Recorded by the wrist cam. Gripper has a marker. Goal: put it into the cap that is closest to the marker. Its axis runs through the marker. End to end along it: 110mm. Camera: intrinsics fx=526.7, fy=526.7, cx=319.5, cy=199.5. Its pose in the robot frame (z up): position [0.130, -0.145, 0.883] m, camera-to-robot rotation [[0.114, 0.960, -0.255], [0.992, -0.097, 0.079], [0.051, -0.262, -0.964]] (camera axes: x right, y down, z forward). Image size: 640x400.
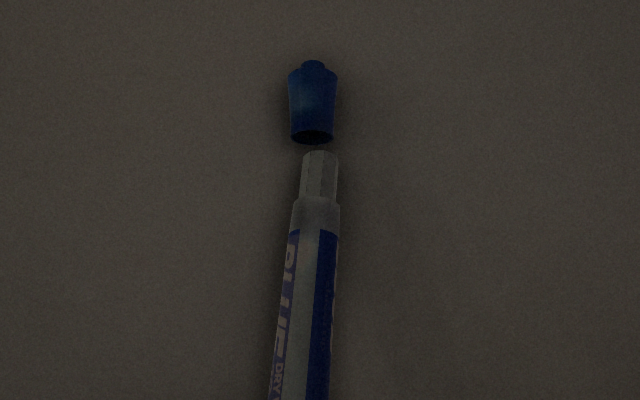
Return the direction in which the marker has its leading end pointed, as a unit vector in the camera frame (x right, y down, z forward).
[0.08, -0.89, 0.45]
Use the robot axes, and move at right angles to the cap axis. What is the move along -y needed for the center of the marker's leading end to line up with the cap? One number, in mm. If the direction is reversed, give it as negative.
+3
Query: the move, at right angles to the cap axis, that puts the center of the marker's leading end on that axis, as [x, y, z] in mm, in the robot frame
[-0.4, -3.4, 0.3]
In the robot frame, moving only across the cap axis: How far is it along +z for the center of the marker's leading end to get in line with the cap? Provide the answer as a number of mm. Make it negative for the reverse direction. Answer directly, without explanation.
0
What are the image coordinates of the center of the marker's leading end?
[321, 159]
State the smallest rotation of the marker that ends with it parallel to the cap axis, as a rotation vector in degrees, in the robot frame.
[1, 12, 5]
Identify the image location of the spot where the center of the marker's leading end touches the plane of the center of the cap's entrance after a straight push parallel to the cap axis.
[321, 138]
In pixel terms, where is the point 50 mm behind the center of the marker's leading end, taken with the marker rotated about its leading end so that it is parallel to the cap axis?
[319, 301]
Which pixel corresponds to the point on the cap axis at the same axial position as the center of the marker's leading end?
[311, 158]
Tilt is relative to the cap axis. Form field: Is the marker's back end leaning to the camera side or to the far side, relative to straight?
The back end leans 12° to the camera side.
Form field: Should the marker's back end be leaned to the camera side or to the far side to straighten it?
The back end should be leaned 12° to the far side.
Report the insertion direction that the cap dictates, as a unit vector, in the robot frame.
[-0.99, 0.12, 0.00]
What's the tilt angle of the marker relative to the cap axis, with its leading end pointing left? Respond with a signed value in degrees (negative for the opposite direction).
-4
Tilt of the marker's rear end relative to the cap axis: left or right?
left
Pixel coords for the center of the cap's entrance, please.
[311, 137]
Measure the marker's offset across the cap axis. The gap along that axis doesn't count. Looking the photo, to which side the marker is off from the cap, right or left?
Right
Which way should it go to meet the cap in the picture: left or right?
Left
